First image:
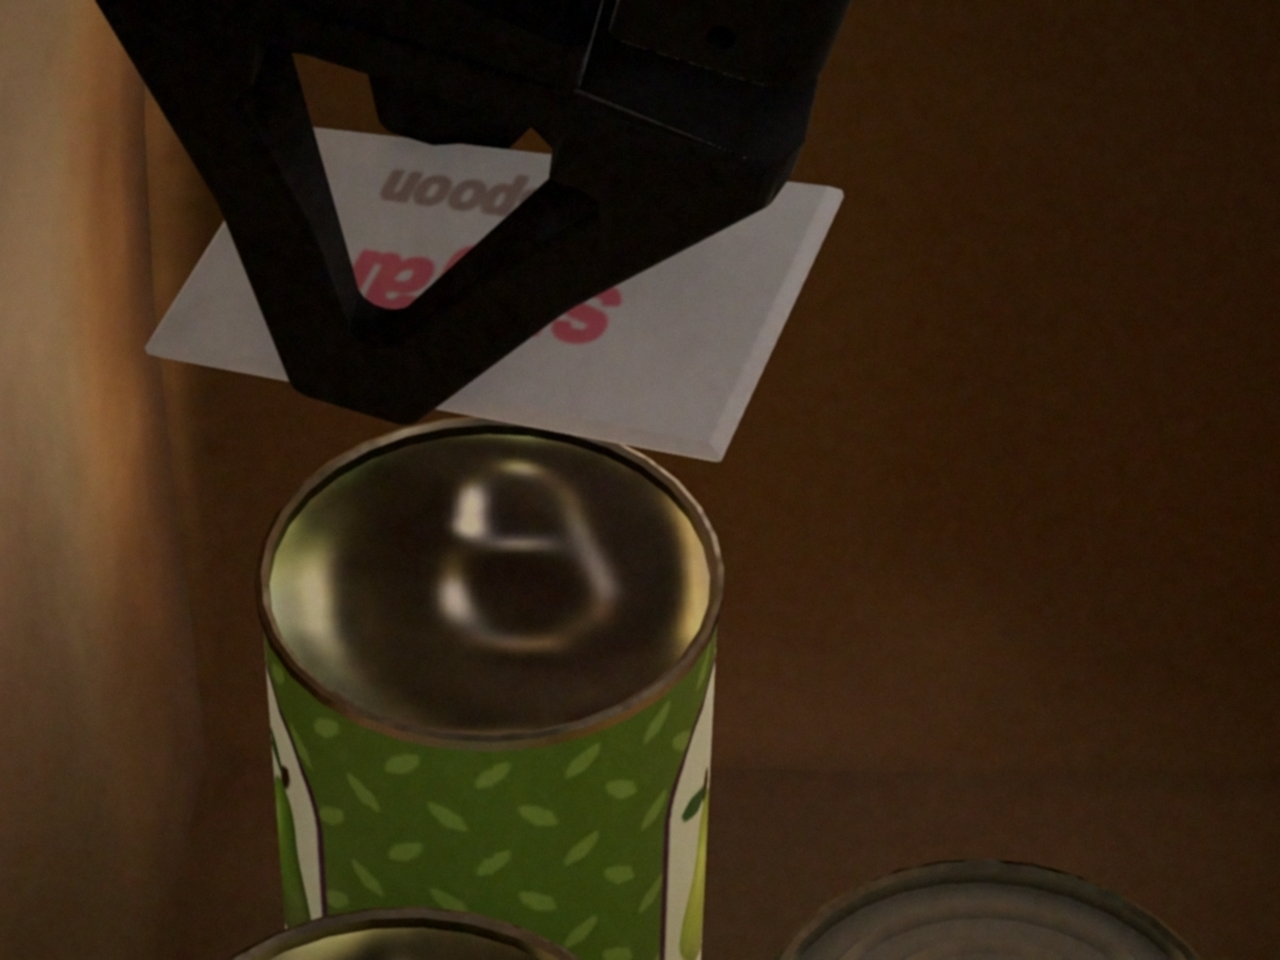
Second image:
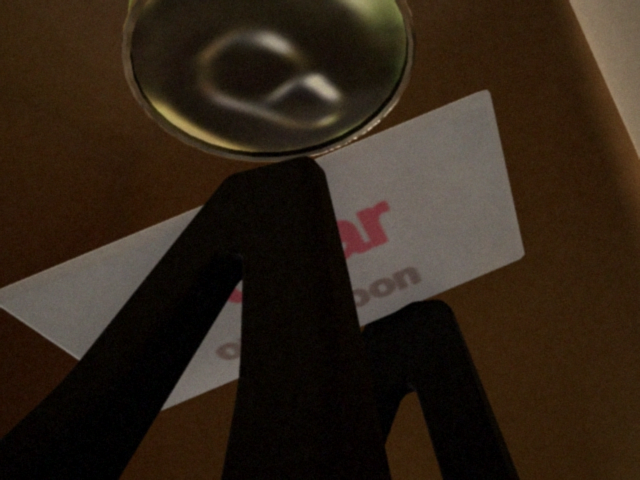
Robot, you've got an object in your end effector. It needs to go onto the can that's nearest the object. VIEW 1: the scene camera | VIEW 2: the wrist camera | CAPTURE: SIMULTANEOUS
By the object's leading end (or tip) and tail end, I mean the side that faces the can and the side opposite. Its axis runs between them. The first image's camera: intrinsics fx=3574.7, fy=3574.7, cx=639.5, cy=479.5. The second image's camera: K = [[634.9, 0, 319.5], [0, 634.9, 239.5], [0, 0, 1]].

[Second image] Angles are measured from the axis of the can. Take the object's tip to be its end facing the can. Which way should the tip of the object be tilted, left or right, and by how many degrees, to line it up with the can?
Right, 9 degrees

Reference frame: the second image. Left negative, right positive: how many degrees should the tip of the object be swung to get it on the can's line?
9°

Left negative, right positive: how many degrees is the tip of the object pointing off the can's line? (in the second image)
-9°

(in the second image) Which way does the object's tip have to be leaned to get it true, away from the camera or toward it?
Toward
